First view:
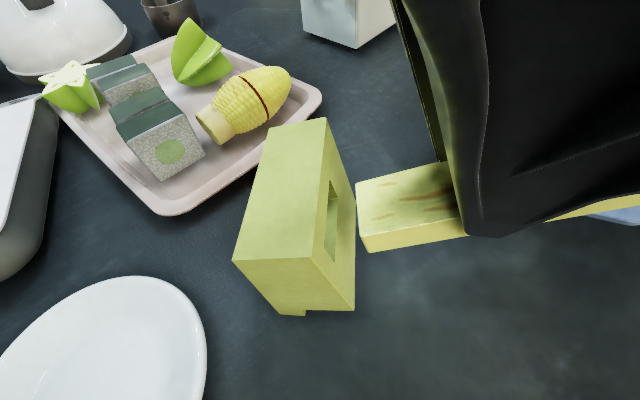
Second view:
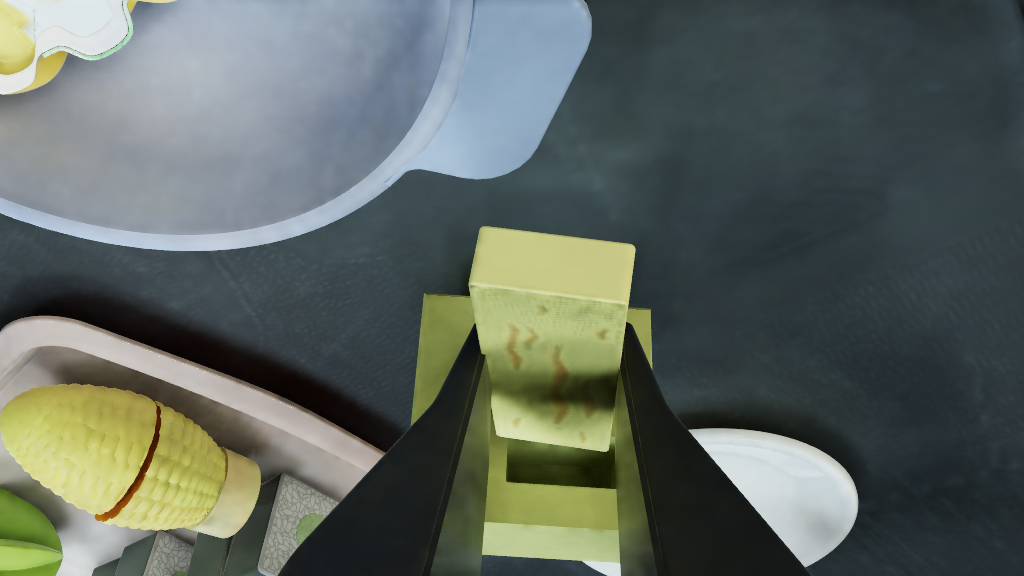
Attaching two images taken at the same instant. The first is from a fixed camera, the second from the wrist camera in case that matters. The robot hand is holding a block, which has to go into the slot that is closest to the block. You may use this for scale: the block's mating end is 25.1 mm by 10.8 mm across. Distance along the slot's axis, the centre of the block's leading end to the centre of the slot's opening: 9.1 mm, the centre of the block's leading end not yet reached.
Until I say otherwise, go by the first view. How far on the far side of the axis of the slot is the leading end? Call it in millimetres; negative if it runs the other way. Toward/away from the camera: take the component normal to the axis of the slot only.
6.2
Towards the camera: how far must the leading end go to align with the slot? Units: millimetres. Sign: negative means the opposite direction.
6.2
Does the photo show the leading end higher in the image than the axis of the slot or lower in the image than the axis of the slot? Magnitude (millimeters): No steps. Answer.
0.2 mm higher
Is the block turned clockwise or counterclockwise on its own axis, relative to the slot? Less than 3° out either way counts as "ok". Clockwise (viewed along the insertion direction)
Clockwise
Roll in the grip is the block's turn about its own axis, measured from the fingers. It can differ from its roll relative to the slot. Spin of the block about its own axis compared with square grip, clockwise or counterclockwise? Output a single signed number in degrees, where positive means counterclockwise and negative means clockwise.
-8
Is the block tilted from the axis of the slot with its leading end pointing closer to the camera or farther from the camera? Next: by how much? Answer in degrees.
0°
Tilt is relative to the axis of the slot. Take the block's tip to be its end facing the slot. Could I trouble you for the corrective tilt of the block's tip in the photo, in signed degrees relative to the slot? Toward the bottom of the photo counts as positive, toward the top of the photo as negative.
-7°
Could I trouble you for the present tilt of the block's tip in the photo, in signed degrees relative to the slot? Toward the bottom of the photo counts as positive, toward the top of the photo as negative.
+7°
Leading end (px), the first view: [360, 216]
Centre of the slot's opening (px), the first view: [331, 219]
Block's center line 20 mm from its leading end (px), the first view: [417, 204]
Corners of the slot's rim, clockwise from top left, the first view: [329, 178], [338, 198], [334, 263], [323, 247]
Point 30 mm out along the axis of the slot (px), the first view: [422, 212]
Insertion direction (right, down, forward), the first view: [-0.95, 0.10, 0.29]
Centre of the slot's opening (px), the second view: [565, 459]
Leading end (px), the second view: [555, 421]
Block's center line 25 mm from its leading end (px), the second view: [554, 381]
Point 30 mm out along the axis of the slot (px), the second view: [582, 406]
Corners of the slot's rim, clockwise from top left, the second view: [508, 429], [623, 437], [624, 489], [505, 482]
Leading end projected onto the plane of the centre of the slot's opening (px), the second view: [551, 437]
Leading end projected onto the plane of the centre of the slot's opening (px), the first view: [336, 218]
